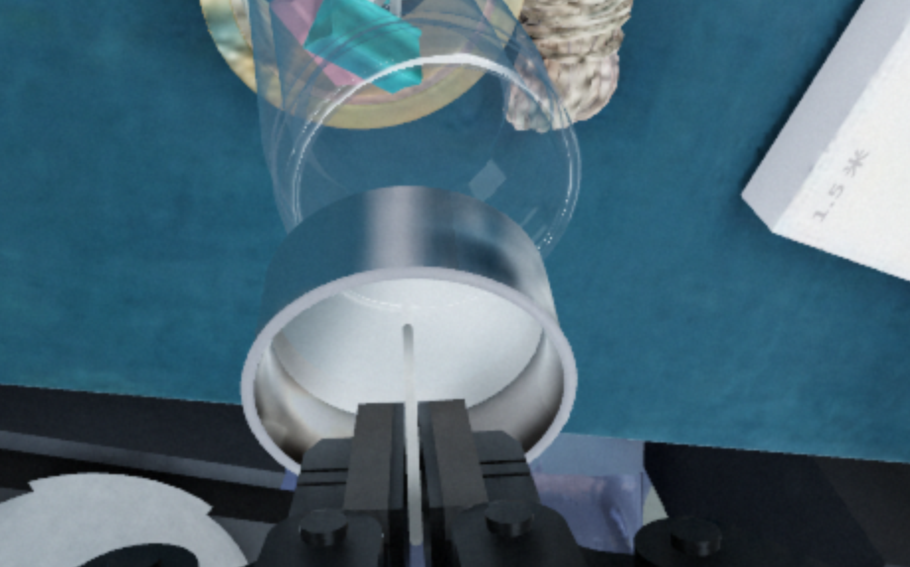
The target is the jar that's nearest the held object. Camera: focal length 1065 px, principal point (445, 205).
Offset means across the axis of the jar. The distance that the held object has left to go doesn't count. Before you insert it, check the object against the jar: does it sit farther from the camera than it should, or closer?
Closer

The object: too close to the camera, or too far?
Too close

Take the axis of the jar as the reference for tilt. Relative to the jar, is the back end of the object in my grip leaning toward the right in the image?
No

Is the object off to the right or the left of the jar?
It's off to the left.

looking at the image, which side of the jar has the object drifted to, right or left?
left

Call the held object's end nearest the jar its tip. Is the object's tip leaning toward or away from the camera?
It's leaning toward the camera.

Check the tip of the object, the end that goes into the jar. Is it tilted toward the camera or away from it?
Toward the camera

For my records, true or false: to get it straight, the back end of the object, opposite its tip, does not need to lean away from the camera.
True
